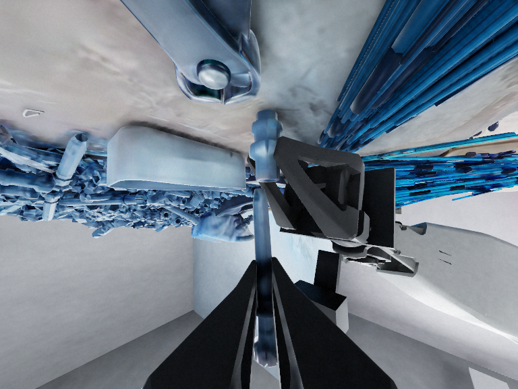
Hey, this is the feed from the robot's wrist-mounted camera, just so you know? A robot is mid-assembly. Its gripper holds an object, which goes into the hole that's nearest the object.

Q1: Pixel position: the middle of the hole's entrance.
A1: x=267, y=180

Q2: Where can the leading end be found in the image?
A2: x=259, y=189

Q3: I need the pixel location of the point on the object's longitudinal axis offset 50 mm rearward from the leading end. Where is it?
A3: x=264, y=266

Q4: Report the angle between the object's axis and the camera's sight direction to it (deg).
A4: 79.2°

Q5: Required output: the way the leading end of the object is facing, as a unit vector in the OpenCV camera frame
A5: [-0.06, -0.99, 0.16]

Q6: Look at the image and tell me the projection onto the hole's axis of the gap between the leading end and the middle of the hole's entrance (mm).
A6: 5 mm

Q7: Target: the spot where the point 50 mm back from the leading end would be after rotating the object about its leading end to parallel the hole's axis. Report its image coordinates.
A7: x=261, y=263

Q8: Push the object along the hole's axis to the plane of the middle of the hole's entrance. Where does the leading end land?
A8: x=259, y=182

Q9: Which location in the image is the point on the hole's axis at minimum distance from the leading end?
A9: x=268, y=188

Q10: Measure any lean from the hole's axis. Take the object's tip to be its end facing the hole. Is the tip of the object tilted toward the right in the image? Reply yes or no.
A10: no

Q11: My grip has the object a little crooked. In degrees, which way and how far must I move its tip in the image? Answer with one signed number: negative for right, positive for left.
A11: -1.9°

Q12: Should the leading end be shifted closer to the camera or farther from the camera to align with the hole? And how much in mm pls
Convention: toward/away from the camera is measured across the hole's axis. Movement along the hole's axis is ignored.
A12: Hard to tell from this view: probably between 13 mm closer and 8 mm farther. A closer look or another angle would help.
